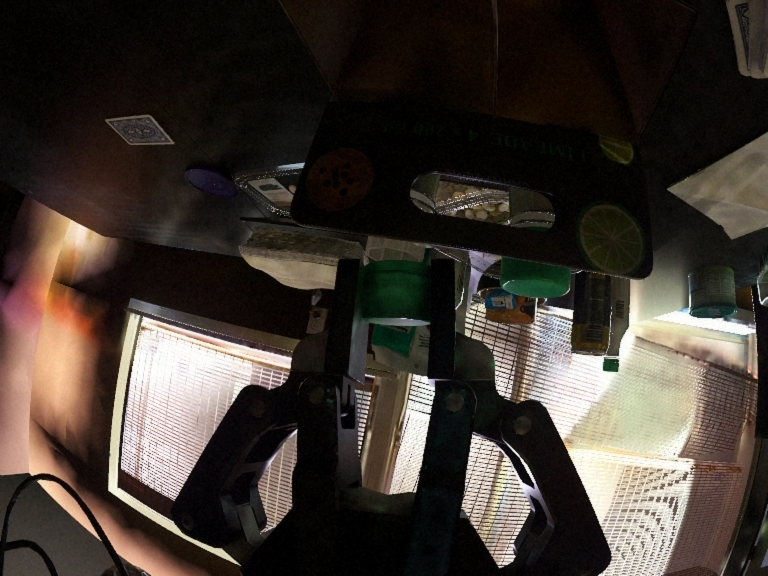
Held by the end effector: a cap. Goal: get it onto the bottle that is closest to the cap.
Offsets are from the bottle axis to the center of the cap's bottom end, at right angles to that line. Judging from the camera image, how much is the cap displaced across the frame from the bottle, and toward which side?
3.0 mm toward the right
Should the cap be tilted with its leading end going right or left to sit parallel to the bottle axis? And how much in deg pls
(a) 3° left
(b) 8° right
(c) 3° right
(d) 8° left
b
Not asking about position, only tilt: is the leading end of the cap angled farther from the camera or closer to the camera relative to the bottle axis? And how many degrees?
1° closer
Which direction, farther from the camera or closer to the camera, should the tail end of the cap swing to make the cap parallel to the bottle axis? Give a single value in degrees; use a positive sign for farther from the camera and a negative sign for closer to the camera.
-1
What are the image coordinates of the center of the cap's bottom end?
(399, 269)
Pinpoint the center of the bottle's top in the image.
(393, 257)
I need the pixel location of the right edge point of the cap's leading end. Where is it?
(435, 272)
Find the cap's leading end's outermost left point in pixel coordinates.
(363, 267)
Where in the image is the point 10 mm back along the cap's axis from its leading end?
(398, 298)
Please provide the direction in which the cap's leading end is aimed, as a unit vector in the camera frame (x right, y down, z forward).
[0.05, -0.98, 0.21]
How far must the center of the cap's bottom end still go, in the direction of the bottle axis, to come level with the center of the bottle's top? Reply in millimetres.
3.5 mm
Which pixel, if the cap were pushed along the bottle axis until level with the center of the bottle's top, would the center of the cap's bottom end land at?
(401, 260)
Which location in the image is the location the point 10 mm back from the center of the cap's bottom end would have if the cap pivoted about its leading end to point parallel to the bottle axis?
(394, 297)
